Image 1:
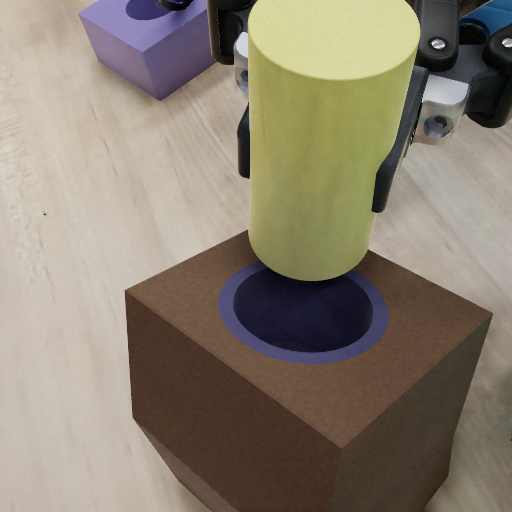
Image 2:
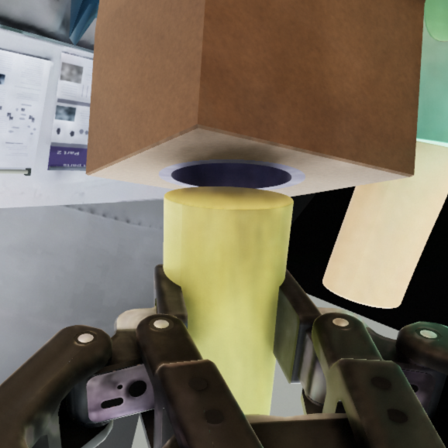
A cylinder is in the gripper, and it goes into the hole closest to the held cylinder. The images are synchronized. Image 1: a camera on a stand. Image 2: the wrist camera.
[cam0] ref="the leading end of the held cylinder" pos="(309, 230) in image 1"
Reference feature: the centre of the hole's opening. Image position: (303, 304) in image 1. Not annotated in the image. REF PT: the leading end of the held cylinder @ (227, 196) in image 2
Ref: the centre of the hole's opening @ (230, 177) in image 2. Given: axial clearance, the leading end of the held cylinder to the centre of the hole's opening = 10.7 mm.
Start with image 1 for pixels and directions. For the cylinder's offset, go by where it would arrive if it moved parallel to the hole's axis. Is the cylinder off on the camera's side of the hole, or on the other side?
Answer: the other side
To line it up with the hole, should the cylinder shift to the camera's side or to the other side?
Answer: the camera's side
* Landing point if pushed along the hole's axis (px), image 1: (306, 259)
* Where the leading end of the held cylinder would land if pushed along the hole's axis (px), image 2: (229, 160)
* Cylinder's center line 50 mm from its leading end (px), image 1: (323, 107)
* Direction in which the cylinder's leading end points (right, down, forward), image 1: [-0.01, 0.59, 0.80]
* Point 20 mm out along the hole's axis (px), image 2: (226, 235)
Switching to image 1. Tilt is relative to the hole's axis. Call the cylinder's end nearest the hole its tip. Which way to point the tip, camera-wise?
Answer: Toward the camera.
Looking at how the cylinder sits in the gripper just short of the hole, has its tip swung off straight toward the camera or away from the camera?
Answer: Its tip has swung 20° away from the camera.
